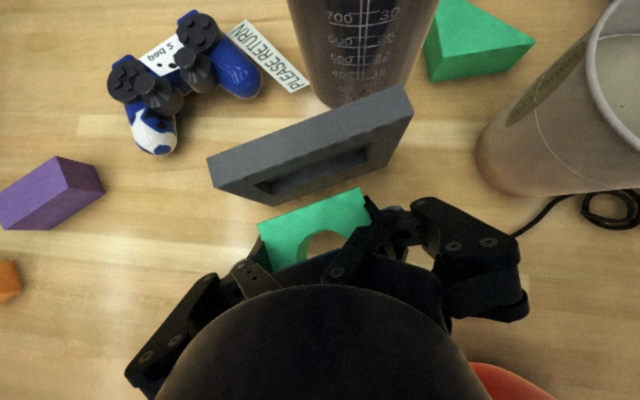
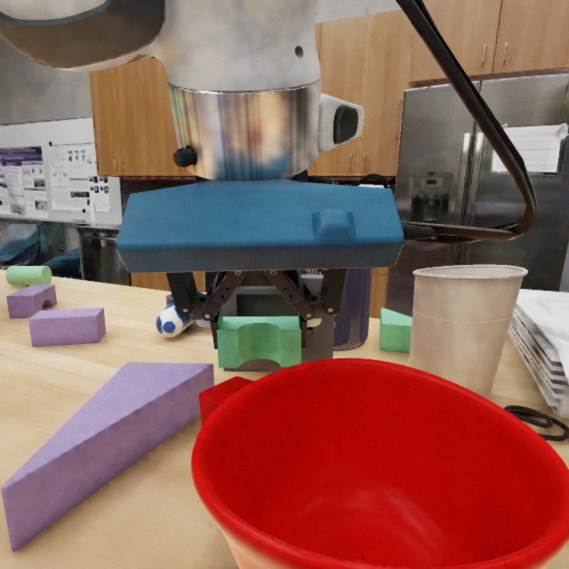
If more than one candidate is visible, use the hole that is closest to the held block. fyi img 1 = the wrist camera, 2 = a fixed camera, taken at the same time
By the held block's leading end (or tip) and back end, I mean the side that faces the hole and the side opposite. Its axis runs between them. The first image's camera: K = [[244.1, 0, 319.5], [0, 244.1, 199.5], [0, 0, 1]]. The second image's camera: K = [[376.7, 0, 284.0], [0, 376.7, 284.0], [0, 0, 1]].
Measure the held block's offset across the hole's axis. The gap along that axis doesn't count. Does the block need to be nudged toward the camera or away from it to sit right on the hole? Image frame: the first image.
Toward it
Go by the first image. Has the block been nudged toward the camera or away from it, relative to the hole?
Away from it
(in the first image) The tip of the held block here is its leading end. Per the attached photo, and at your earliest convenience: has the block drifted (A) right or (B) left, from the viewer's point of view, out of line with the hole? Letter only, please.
B
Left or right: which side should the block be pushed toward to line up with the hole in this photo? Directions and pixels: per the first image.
right
